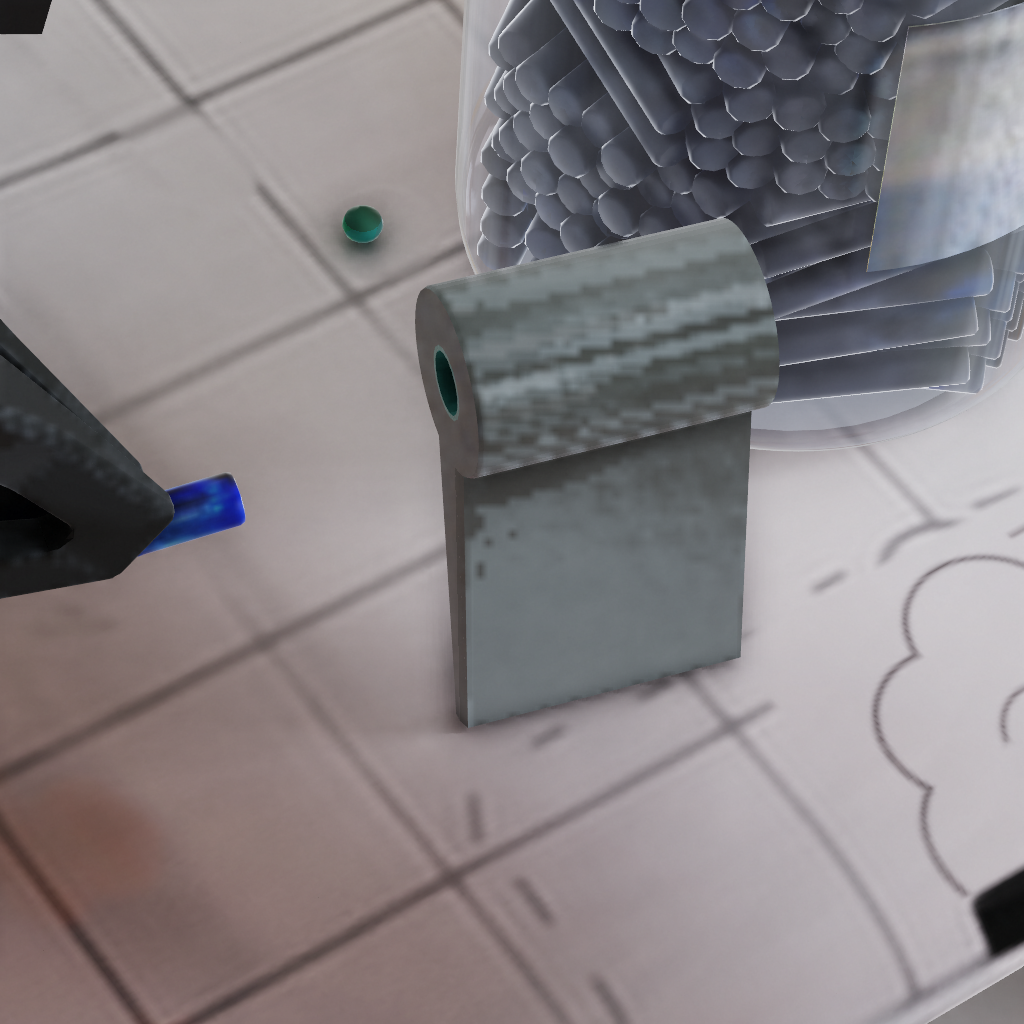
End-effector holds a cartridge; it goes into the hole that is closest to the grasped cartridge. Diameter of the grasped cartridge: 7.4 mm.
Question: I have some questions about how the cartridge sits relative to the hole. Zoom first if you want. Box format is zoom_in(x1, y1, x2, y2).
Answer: zoom_in(90, 170, 610, 690)
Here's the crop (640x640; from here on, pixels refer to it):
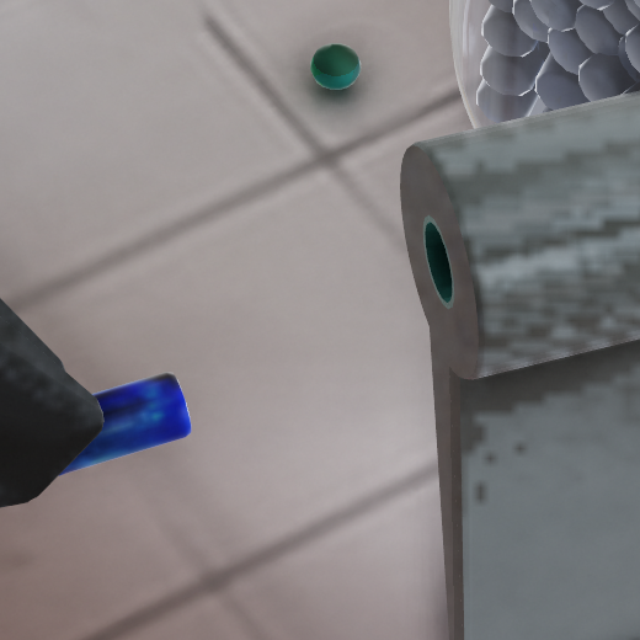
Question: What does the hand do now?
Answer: Tilt the cartridge's rear end 3.3° up in the image and 5.1° towards the camera, pivoting on its leading end. Shift the cartridge 8.3 mm up in the image and 3.1 mm towards the camera. Then guide it straight in.
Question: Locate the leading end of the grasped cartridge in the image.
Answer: [183, 402]
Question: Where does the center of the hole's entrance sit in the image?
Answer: [438, 262]
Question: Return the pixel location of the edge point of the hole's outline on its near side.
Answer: [448, 259]
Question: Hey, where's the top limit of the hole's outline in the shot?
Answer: [428, 221]
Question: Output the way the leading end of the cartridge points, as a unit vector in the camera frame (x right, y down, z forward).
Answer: [0.94, -0.29, 0.16]
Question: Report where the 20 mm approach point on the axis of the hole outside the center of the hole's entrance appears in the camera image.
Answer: [263, 303]
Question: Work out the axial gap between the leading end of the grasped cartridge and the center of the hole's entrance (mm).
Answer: 30.5
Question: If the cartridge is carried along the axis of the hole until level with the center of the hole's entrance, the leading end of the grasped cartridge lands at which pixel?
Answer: [449, 338]
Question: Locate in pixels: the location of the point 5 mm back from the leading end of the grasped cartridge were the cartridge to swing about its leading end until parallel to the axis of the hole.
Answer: [138, 413]
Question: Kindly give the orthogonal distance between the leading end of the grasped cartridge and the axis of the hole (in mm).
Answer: 8.9
